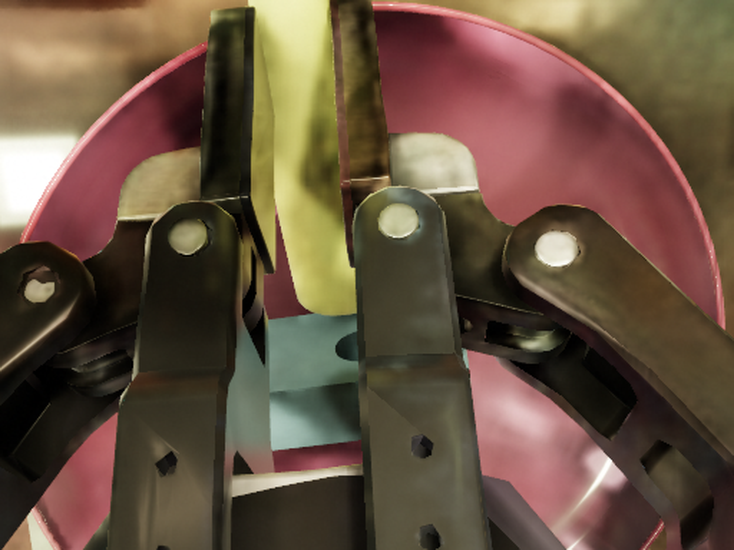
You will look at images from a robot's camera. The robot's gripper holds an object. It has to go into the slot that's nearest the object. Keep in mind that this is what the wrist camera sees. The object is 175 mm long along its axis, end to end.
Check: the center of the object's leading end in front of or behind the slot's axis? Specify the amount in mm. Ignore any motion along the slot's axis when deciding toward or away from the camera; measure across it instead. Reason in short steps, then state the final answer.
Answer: Leading end at [343, 310], slot at [380, 342]
Gap along the axis ≈ 3.0 mm
Pushed straight in, it lands at [346, 318]
Its miss has a component of 32.1 px away from the viewer
Scale that way ≈ 3.29 px/mm
Offset = 32.1 / 3.29 = 9.8 mm
=> 9.8 mm behind
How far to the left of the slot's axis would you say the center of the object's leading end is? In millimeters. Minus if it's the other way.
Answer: 6.4
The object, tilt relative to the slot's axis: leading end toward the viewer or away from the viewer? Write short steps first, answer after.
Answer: Leading end at [343, 310]
50 mm back along its center line: [315, 151]
If it were straight, that would be at [298, 144]
The difference has a component of 10.3 px toward the viewer
At about 3.21 px/mm, that's 10.3 / 3.21 = 3.2 mm
Its rear end leans asin(3.2 / 50) = 4° that way, so its leading end points away from the viewer
=> Away
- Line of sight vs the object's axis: 37°
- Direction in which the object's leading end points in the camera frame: [0.08, 0.63, 0.77]
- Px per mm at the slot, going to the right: 4.3
